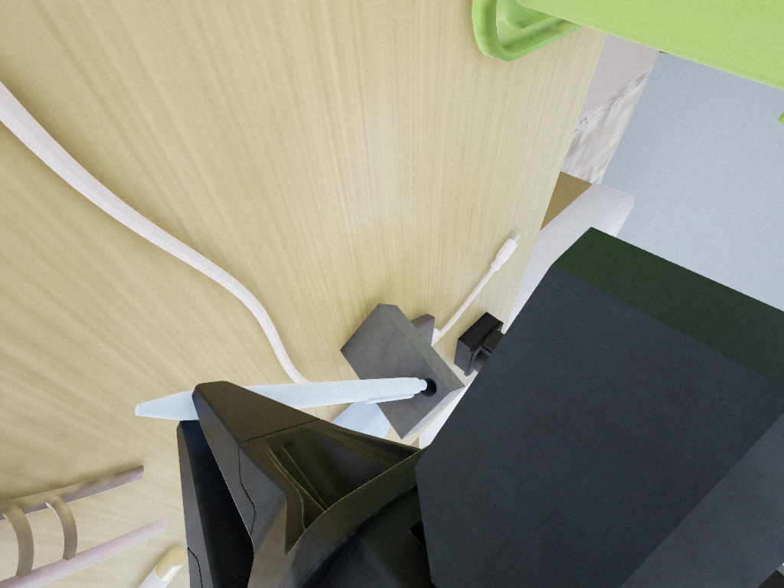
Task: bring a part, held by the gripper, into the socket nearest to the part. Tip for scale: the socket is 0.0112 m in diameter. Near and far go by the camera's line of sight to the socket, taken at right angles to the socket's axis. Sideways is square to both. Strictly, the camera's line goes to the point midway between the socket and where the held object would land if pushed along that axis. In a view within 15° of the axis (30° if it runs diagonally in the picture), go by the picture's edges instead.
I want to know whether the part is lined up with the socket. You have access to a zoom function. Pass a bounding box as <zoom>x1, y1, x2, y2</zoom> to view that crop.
<zoom>360, 330, 460, 430</zoom>
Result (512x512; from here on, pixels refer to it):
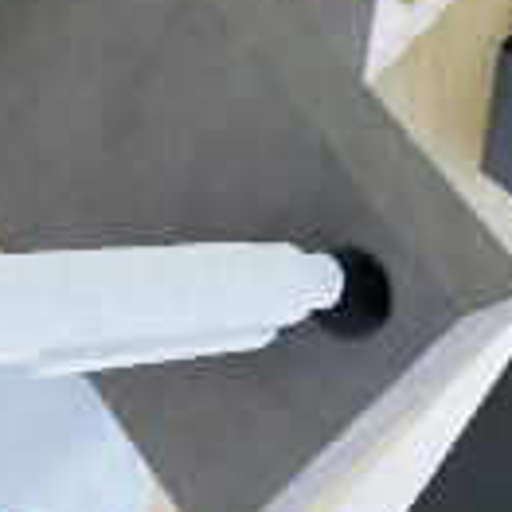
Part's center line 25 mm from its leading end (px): (195, 291)
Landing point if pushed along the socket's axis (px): (326, 278)

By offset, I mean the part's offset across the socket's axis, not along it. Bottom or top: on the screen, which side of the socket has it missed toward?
top

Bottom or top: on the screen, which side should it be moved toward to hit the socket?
bottom

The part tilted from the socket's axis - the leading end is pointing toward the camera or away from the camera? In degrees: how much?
4° toward

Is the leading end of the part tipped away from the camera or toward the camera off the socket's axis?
Toward

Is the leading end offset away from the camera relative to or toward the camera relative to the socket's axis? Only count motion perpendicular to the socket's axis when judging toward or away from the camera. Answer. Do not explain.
Away
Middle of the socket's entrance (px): (348, 293)
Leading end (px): (320, 280)
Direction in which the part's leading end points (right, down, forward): [0.61, 0.15, 0.78]
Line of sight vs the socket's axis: 28°
